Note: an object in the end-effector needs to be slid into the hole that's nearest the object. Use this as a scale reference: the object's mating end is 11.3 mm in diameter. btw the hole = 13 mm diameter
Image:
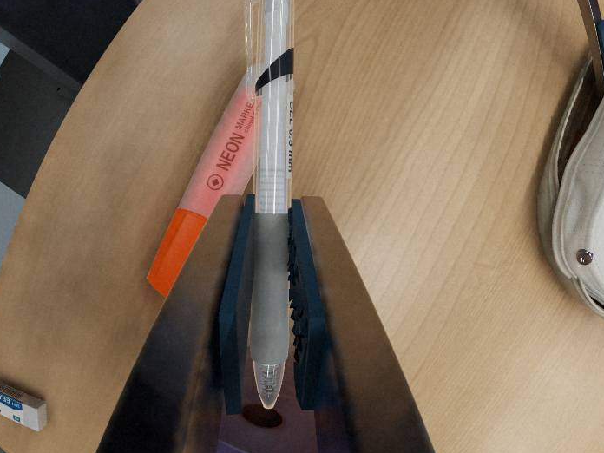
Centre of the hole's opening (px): [261, 415]
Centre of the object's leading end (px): [268, 406]
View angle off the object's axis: 55 degrees
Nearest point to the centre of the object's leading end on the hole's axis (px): [263, 410]
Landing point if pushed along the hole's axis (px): [267, 410]
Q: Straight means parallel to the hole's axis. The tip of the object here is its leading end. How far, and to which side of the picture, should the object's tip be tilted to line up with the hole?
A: 13° to the left
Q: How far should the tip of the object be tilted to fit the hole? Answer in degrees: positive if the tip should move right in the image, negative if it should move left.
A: -13°
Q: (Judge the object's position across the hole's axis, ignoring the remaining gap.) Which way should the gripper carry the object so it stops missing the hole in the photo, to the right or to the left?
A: It should carry it to the left.
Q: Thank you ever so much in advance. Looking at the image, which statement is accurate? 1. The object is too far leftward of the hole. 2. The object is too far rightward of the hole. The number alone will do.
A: 2
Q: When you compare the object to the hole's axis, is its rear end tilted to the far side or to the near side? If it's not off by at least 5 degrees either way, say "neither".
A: Near side
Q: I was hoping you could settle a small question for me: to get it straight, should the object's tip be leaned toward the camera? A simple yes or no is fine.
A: Yes
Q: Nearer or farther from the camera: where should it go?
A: nearer
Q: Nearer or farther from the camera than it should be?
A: farther
